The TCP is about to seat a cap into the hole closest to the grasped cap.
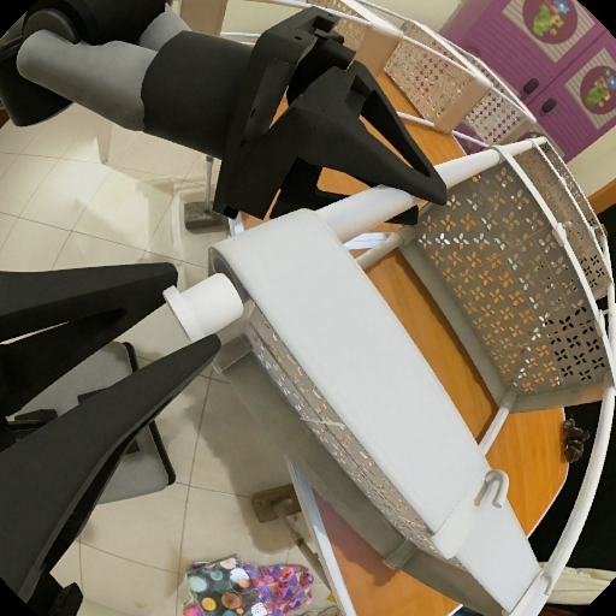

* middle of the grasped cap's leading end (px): [231, 293]
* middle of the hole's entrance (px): [225, 278]
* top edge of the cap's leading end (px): [219, 271]
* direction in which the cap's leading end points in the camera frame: [0.75, -0.50, 0.42]
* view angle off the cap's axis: 77 degrees
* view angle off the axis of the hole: 75 degrees
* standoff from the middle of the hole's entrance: 2.6 mm
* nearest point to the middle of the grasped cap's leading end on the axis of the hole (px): [218, 282]
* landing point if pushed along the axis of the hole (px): [239, 288]
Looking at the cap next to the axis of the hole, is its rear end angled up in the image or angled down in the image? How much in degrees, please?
0 degrees
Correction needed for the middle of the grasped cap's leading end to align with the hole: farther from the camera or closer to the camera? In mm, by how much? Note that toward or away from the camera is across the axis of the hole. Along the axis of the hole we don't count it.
farther, 7.7 mm
